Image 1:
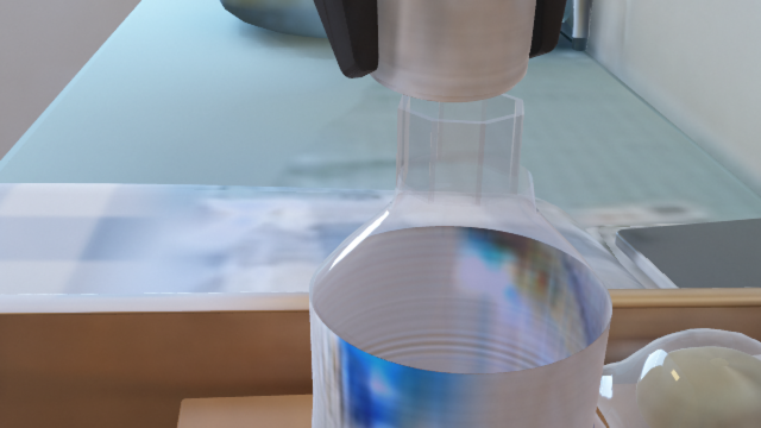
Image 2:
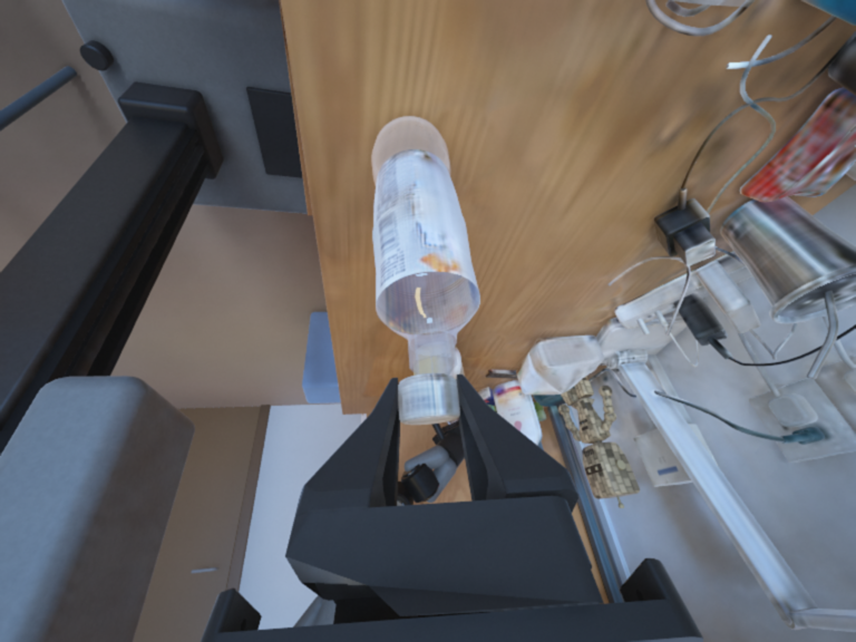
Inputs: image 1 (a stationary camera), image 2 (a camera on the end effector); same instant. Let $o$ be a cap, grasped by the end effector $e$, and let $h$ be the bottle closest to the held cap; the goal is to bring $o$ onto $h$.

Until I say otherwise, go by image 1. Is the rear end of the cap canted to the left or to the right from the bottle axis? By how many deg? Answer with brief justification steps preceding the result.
Leading end at [442, 70]
10 mm back along its center line: [447, 16]
If it were straight, that would be at [445, 14]
The difference has a component of 2.8 px to the right
At about 5.83 px/mm, that's 2.8 / 5.83 = 0.5 mm
Its rear end leans asin(0.5 / 10) = 3° that way, so its leading end points to the left
=> right, 3°
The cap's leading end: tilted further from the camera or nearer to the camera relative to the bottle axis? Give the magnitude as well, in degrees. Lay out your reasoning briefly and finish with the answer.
If it were straight, the cap would be seen about 75° from end-on
It's seen about 66° from end-on
Its rear end leans 75 - 66 = 9° nearer to the camera, so its leading end points further from the camera
=> further, 9°
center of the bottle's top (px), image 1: [461, 103]
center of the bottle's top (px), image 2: [433, 366]
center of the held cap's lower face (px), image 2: [426, 380]
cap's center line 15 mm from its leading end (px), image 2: [429, 411]
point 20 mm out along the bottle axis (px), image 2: [438, 405]
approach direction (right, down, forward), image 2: [-0.10, -0.82, 0.56]
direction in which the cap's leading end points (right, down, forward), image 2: [-0.09, -0.91, 0.41]
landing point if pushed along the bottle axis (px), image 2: [425, 368]
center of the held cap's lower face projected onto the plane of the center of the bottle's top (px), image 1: [441, 106]
